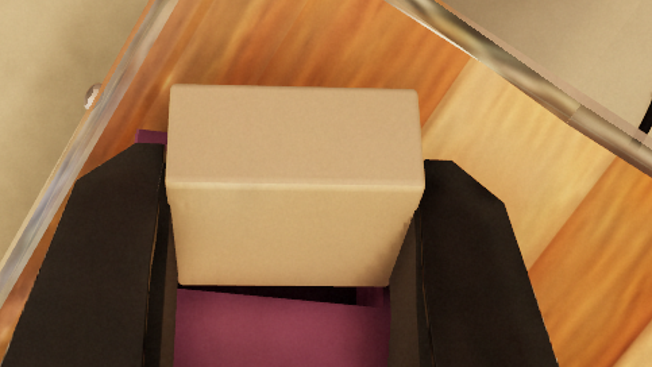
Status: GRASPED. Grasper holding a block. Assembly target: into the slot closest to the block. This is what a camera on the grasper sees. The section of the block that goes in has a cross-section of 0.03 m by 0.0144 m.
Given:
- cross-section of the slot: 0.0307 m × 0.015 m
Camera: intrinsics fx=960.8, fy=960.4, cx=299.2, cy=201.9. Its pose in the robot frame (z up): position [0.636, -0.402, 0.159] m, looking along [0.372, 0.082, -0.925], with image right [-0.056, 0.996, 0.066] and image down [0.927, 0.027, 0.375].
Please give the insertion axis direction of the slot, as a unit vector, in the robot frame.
[0.82, -0.08, -0.57]
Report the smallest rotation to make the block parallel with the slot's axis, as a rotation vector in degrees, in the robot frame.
[-4, -6, -4]
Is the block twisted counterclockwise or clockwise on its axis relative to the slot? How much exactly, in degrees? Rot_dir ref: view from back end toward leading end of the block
counterclockwise, 3 deg
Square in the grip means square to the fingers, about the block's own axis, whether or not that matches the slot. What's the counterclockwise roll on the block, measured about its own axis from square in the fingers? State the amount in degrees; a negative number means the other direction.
+1
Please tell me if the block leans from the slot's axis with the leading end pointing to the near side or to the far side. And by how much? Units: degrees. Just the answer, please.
far side, 8 deg
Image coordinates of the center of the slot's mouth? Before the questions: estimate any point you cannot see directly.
[280, 253]
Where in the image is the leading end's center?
[283, 242]
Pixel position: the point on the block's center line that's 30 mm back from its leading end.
[295, 137]
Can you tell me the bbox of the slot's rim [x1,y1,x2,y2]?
[171, 199, 383, 308]
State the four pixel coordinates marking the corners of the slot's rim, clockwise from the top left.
[181, 199], [380, 220], [383, 308], [171, 287]
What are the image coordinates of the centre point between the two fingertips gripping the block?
[289, 197]
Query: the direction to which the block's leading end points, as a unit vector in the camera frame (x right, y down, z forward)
[-0.06, 0.45, 0.89]
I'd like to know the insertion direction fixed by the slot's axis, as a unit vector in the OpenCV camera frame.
[-0.16, 0.54, 0.83]
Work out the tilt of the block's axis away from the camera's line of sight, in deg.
24 deg
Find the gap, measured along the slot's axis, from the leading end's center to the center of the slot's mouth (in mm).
2.7 mm
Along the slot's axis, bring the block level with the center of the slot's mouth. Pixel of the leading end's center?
[281, 252]
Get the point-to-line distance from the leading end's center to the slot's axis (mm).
0.2 mm
